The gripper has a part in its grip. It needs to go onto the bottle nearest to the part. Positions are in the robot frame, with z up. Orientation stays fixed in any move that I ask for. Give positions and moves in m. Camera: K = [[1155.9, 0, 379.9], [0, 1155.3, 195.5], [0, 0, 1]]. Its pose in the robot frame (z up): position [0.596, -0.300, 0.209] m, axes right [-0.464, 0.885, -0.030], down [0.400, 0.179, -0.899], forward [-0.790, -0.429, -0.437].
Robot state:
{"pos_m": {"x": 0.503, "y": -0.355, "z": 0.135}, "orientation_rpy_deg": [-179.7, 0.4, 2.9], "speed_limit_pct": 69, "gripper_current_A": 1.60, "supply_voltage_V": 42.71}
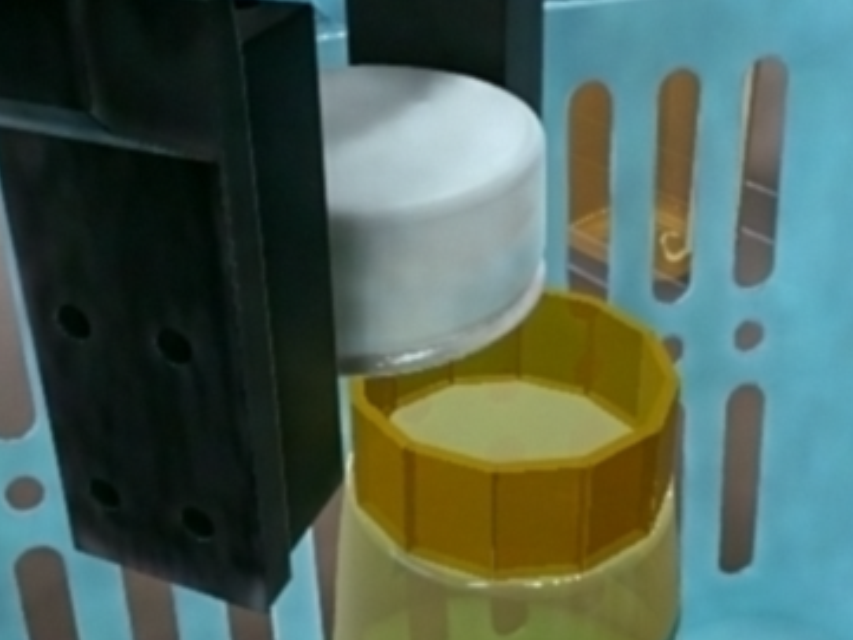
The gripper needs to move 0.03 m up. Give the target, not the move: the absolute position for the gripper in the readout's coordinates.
{"x": 0.503, "y": -0.355, "z": 0.165}
